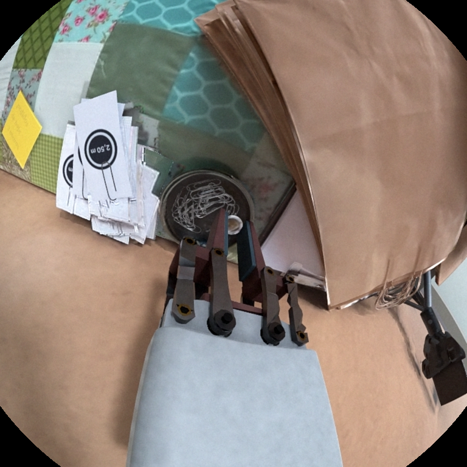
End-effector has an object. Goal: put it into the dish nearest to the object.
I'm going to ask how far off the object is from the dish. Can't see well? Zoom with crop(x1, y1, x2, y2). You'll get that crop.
crop(90, 70, 350, 330)
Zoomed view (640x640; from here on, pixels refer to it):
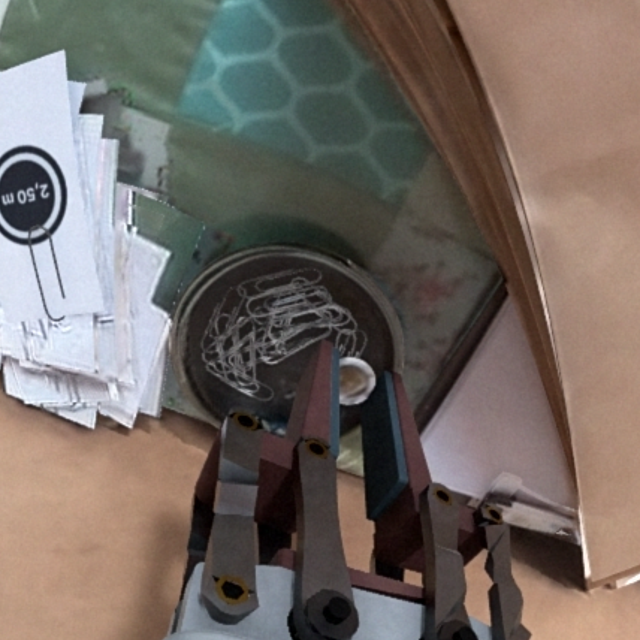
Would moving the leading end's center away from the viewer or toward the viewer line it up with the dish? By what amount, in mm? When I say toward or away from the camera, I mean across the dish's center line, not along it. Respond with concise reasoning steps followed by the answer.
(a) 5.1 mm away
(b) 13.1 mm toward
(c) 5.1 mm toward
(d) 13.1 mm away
Leading end at (348, 380), dish at (285, 359)
Gap along the axis ≈ 3.2 mm
Pushed straight in, it lands at (348, 375)
Its miss has a component of 11.4 px away from the viewer
Scale that way ≈ 2.24 px/mm
Offset = 11.4 / 2.24 = 5.1 mm
=> c
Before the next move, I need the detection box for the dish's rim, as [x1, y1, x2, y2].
[175, 250, 398, 446]
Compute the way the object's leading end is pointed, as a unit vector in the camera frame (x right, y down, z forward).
[-0.02, -0.56, 0.83]
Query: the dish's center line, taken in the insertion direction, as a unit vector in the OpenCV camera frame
[-0.02, -0.58, 0.82]
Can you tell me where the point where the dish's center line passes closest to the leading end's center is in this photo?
(284, 364)
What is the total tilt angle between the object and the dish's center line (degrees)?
1
